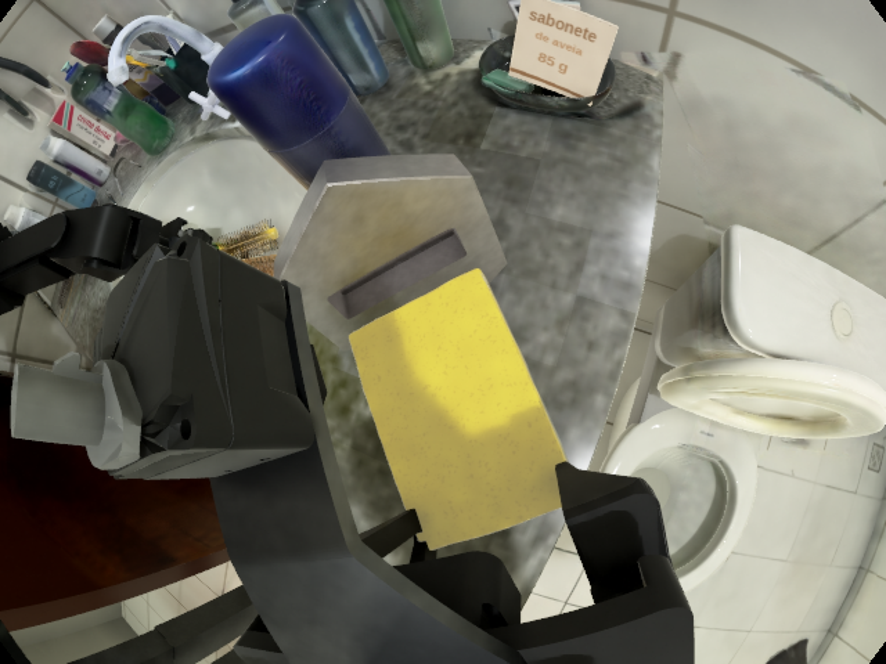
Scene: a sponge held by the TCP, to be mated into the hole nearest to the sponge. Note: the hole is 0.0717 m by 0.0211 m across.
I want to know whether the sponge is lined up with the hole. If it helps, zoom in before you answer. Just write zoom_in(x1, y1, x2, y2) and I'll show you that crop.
zoom_in(150, 164, 650, 664)
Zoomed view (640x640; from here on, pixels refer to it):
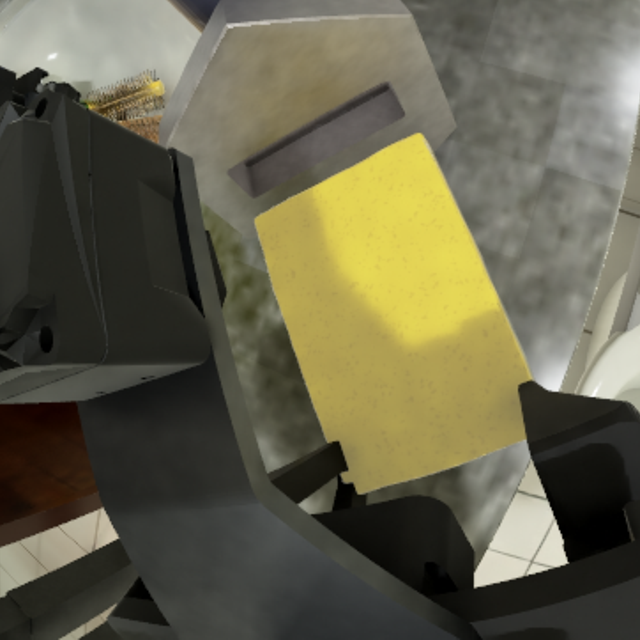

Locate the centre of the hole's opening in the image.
[315, 142]

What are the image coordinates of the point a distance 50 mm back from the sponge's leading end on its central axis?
[389, 308]

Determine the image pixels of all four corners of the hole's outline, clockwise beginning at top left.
[224, 171], [388, 78], [407, 115], [253, 199]

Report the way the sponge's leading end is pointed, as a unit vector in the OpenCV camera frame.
[-0.35, -0.88, 0.33]

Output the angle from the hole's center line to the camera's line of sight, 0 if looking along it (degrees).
43 degrees

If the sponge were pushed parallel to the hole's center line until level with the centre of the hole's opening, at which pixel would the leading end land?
[330, 151]

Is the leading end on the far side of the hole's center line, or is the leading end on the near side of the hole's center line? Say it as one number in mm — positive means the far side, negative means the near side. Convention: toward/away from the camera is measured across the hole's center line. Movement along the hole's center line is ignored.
6.8

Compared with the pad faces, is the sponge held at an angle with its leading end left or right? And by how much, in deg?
Left, 3 degrees

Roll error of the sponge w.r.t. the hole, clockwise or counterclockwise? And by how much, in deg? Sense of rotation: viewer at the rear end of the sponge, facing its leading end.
Counterclockwise, 4 degrees

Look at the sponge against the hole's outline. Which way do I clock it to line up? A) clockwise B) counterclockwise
A

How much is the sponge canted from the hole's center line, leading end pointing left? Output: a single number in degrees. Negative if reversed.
1

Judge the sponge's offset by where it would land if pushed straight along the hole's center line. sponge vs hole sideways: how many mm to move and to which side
4.1 mm, left

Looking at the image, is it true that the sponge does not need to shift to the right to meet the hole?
Yes

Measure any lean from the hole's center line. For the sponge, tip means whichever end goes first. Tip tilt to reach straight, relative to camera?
17° away from the camera.
